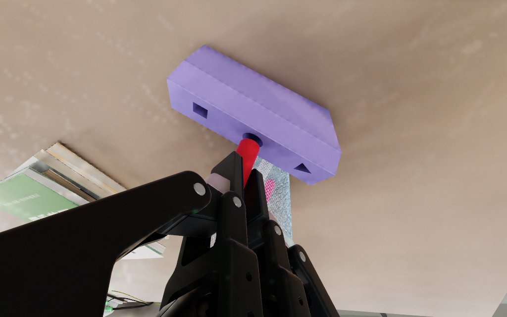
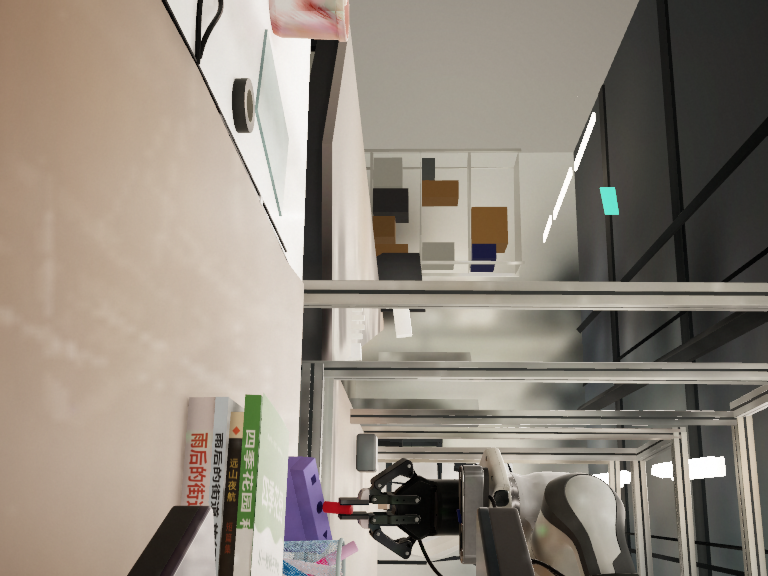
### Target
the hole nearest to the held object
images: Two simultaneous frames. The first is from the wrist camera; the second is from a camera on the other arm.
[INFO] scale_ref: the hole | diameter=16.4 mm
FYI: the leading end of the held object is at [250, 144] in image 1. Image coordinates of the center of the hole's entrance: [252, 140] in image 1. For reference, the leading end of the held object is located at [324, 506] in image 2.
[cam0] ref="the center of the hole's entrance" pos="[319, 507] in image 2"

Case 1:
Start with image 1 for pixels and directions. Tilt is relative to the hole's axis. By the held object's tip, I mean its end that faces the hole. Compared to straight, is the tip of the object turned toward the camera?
No

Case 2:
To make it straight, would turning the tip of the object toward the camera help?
Yes

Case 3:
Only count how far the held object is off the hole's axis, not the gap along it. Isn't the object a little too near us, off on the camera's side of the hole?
Yes

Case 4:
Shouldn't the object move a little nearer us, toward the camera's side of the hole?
No

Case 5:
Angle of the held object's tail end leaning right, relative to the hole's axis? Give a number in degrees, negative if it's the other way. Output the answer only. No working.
3

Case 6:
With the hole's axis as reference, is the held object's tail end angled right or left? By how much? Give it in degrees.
Right, 3°

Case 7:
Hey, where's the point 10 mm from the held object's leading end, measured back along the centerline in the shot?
[245, 155]

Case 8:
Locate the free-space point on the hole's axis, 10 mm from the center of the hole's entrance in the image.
[246, 151]

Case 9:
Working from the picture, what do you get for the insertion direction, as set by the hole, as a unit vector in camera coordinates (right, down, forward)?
[0.41, -0.80, 0.44]

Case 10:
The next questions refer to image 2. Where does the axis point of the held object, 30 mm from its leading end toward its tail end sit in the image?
[345, 508]

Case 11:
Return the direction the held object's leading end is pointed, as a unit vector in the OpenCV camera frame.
[-0.95, 0.00, 0.32]

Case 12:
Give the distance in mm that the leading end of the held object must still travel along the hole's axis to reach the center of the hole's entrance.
5.6 mm

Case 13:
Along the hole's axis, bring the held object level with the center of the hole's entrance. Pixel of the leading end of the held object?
[320, 506]

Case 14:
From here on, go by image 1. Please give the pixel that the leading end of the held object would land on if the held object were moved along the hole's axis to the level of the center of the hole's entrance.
[253, 138]
